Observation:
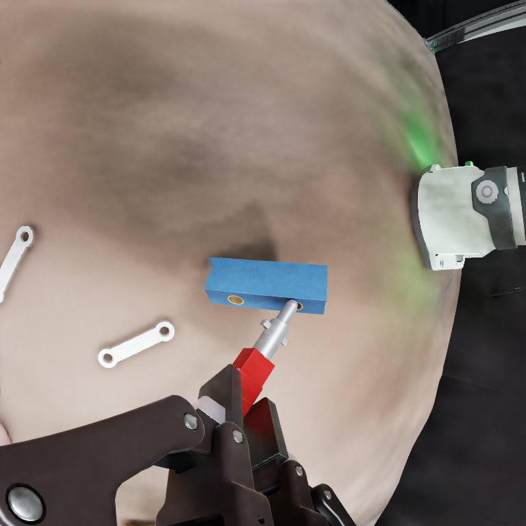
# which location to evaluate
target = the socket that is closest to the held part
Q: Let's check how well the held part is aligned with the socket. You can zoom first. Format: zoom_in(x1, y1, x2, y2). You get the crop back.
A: zoom_in(240, 260, 340, 360)
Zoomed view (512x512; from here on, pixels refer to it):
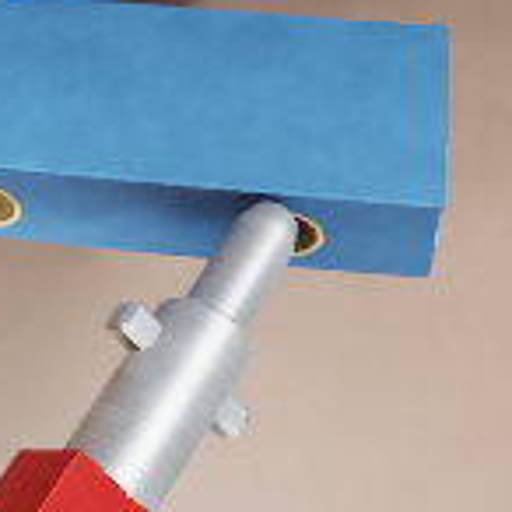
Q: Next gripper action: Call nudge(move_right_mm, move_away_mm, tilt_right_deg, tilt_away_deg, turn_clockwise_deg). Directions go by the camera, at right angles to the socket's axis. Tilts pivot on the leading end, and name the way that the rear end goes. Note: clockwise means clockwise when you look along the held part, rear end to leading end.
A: nudge(0.7, 6.0, 20, 4, 0)
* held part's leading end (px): [276, 215]
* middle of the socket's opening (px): [280, 234]
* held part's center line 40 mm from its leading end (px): [104, 487]
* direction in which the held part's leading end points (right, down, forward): [0.51, -0.64, 0.58]
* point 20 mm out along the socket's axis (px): [260, 380]
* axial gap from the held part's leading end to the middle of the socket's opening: 1.1 mm
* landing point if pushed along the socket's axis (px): [277, 208]
